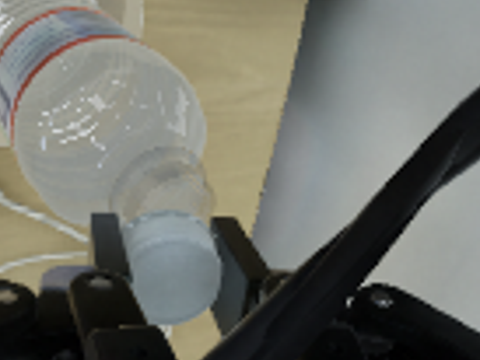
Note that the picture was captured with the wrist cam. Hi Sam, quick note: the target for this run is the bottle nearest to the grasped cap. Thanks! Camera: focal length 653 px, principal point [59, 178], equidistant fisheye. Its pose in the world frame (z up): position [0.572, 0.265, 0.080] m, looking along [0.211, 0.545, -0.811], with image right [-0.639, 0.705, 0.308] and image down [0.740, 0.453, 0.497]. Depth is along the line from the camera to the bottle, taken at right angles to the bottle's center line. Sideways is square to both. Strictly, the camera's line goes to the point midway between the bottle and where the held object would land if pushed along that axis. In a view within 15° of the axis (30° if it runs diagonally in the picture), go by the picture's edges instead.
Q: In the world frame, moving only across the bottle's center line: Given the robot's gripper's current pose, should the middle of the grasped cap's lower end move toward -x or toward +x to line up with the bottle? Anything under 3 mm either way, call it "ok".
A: -x

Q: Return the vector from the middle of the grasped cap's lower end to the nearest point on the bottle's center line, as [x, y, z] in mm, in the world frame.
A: [-8.8, 6.2, 0.0]

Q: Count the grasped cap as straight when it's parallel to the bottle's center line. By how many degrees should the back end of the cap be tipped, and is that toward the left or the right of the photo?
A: 9.8°, toward the right.

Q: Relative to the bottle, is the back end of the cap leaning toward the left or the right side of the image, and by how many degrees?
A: Toward the left side, 9.8 degrees

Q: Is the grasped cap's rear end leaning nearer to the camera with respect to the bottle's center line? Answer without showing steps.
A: yes

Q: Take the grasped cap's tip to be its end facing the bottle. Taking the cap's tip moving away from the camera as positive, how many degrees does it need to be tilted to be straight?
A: -16.3°

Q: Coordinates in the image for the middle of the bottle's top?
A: [176, 215]

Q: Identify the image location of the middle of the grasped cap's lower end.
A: [163, 258]

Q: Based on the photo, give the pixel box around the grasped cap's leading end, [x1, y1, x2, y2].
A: [107, 209, 217, 304]

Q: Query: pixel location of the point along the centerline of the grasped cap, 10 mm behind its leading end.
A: [169, 280]

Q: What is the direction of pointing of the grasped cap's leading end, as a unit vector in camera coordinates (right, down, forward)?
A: [-0.01, -0.41, 0.91]

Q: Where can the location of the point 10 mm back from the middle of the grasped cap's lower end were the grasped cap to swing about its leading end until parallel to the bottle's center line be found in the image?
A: [180, 282]

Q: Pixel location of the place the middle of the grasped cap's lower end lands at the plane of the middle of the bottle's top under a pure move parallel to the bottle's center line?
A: [141, 229]
